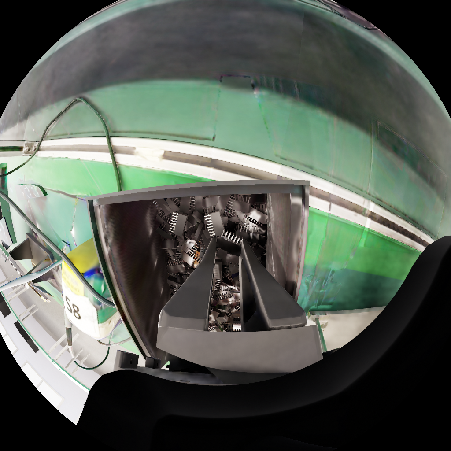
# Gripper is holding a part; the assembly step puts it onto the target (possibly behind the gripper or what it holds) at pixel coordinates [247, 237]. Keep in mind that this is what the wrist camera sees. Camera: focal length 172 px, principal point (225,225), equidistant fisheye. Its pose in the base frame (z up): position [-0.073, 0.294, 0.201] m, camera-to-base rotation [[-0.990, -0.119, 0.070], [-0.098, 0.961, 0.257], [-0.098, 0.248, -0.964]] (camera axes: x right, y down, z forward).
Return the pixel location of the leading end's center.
(231,241)
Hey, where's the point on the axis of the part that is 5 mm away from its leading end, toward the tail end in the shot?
(230,244)
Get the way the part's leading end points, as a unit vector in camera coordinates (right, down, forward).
[0.09, -0.27, 0.96]
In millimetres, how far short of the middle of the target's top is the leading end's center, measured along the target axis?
Hard to tell at this size: roughly 15 to 31 mm. A closer look would settle it.
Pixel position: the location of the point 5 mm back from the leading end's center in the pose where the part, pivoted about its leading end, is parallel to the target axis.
(230,243)
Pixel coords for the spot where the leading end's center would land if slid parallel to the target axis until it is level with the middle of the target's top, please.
(232,234)
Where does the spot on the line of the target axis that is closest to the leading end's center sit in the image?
(247,244)
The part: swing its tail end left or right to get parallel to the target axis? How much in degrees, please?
Hard to tell from this view: probably between 28° left and 5° right. I'd look again from closer, or from another side.
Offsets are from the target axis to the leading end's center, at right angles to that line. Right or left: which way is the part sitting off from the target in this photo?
left
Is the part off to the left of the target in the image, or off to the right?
It's off to the left.
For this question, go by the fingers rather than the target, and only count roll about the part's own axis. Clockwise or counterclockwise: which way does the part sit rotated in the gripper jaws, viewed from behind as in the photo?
Clockwise
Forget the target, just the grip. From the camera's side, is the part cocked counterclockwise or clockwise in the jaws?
clockwise
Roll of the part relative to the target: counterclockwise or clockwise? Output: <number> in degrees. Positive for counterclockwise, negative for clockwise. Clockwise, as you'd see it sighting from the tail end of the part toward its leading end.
-19
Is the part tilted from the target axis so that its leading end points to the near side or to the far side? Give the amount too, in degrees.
Can't tell exactly from this view: probably between 12° to the near side and 20° to the far side. I'd look again from closer, or from another side.
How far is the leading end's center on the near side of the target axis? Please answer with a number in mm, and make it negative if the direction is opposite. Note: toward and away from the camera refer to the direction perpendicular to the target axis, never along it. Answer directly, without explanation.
1.9
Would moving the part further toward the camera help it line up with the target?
No
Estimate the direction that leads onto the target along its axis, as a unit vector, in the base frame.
[0.00, 0.00, -1.00]
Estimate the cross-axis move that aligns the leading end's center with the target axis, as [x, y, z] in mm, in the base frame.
[-13.3, 1.0, 0.0]
